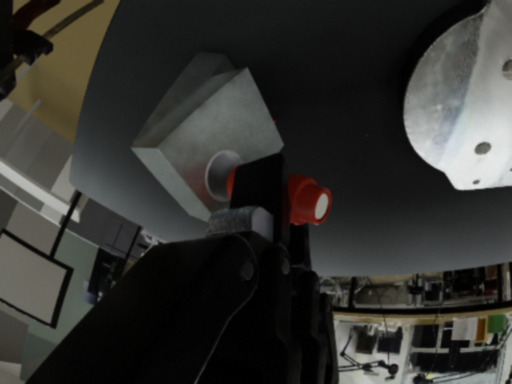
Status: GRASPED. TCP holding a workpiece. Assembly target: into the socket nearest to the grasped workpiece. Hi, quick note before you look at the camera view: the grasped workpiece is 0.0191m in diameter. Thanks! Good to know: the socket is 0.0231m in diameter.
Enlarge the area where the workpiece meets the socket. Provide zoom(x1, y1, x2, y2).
zoom(190, 80, 380, 270)
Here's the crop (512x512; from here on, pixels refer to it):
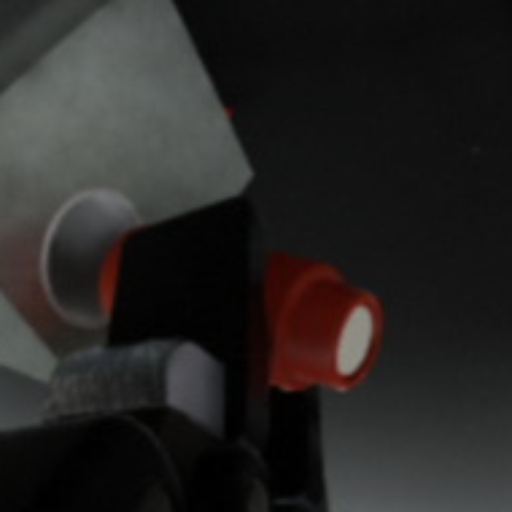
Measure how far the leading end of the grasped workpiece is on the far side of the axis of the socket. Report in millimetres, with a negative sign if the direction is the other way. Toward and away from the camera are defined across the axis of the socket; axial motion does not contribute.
+3
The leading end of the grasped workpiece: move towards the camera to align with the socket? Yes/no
yes
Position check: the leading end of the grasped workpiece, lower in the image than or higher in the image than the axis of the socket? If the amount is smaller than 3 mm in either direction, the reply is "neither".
neither
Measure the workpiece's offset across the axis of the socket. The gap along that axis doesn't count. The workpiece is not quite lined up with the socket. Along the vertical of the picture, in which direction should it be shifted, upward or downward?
Upward
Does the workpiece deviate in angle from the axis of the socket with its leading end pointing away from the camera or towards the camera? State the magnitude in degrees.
away, 2°
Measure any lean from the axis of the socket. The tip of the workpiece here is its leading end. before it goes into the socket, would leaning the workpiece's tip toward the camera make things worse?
no
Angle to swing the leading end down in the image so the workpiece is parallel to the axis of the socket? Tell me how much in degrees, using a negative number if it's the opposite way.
+4
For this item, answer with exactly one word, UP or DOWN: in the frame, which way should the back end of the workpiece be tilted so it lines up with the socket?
UP
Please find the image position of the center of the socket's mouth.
[97, 258]
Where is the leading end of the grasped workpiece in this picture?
[139, 277]
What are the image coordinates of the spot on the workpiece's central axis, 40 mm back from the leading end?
[334, 334]
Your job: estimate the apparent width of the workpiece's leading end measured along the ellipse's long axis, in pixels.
108 px
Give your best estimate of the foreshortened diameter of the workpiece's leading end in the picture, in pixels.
78 px
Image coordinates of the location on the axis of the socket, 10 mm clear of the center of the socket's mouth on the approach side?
[136, 265]
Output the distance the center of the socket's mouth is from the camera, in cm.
12.0 cm
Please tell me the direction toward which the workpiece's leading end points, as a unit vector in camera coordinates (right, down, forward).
[-0.71, -0.22, 0.67]
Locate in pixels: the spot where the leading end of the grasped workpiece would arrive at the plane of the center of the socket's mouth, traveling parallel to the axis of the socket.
[106, 271]
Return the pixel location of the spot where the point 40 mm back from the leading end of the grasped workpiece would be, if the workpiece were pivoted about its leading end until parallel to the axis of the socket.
[344, 317]
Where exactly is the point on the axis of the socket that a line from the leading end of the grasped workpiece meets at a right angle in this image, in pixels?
[130, 264]
